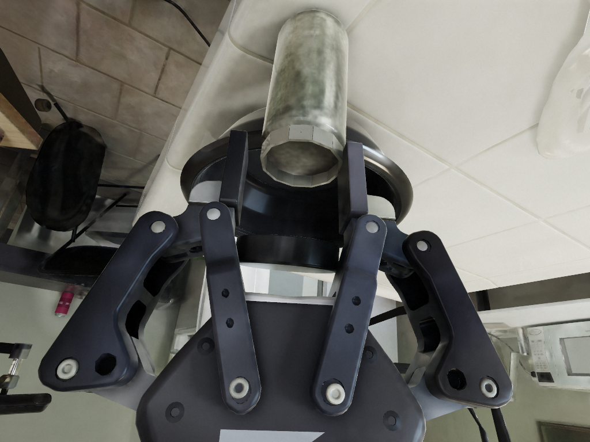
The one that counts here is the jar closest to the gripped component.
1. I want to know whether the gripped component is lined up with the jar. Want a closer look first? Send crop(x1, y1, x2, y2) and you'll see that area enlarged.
crop(180, 80, 410, 310)
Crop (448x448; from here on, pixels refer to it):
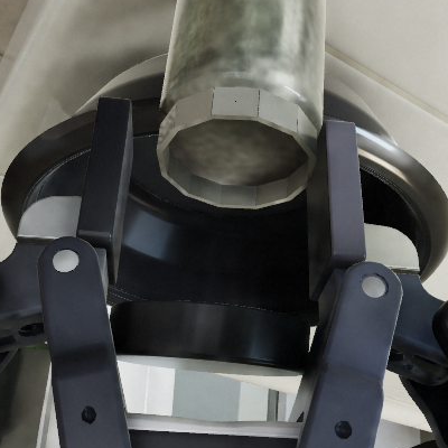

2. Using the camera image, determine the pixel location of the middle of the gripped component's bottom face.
[210, 317]

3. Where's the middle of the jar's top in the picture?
[236, 166]

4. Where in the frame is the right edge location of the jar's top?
[315, 174]

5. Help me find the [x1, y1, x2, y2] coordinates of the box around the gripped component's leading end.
[111, 299, 310, 331]

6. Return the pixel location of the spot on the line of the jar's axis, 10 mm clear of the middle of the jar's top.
[233, 202]

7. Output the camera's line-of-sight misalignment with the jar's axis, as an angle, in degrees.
55°

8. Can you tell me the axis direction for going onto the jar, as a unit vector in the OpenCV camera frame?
[0.08, -0.90, 0.43]

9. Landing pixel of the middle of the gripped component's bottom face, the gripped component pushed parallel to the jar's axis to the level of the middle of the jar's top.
[224, 180]

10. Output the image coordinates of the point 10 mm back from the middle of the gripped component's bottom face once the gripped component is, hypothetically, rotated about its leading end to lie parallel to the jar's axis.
[206, 360]

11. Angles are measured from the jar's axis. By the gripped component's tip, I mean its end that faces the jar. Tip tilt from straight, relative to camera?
14° toward the camera.

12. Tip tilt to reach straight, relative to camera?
14° away from the camera.

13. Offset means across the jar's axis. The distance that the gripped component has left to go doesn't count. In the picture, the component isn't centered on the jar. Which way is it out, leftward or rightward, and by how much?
Leftward, 2.6 mm

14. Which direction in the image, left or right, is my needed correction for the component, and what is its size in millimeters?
Right, 2.6 mm

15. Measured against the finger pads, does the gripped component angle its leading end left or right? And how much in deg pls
right, 2°

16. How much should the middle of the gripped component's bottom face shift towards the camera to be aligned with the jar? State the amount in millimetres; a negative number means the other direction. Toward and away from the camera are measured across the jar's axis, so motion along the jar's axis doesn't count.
6.2

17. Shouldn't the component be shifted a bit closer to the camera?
Yes
